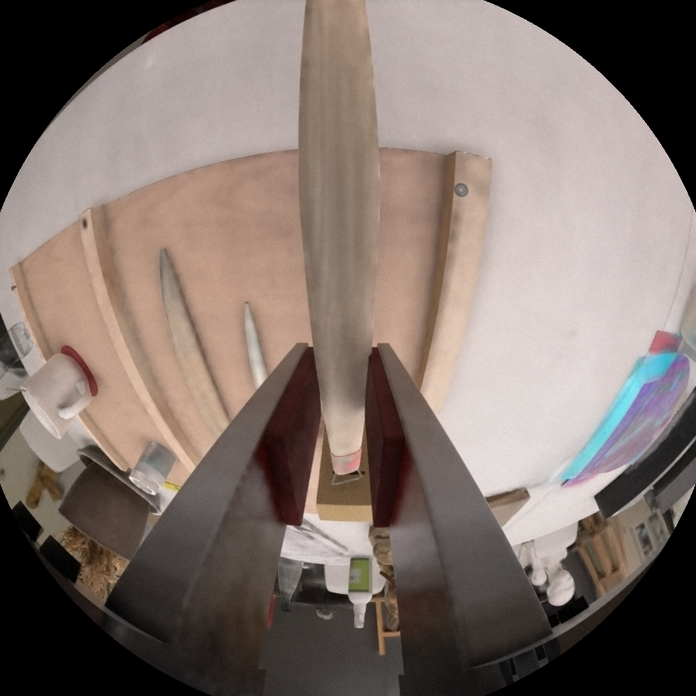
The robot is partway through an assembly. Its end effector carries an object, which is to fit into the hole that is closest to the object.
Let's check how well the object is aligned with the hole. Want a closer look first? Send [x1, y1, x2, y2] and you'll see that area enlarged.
[280, 390, 420, 530]
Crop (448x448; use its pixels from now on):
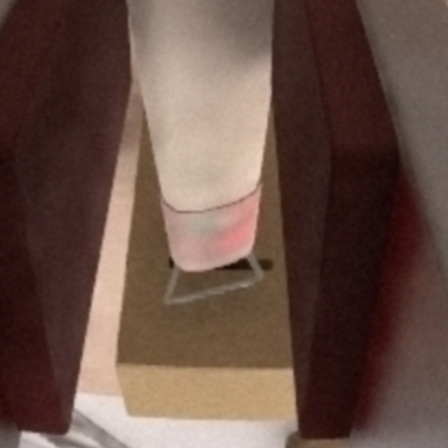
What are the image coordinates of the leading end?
[213, 292]
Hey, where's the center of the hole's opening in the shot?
[220, 264]
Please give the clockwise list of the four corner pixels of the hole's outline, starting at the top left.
[167, 256], [273, 259], [273, 270], [166, 268]
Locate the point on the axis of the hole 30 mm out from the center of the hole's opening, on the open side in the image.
[221, 190]
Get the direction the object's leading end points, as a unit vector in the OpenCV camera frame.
[0.00, 0.69, 0.72]
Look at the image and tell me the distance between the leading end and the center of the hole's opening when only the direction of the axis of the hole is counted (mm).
3
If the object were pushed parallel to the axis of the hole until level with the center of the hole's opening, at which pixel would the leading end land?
[213, 297]
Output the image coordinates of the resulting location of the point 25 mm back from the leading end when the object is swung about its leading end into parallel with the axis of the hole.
[214, 233]
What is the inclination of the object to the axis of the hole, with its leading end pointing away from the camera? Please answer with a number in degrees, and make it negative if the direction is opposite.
14
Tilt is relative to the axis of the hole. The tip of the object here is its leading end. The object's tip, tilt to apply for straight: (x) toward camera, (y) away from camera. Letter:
x
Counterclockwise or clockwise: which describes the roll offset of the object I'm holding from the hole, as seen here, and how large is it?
Counterclockwise, 17°.
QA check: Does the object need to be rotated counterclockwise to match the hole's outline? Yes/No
No
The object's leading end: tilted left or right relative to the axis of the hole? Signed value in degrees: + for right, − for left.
0
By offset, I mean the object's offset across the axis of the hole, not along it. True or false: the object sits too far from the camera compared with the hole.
False
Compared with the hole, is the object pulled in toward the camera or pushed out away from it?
Pulled in
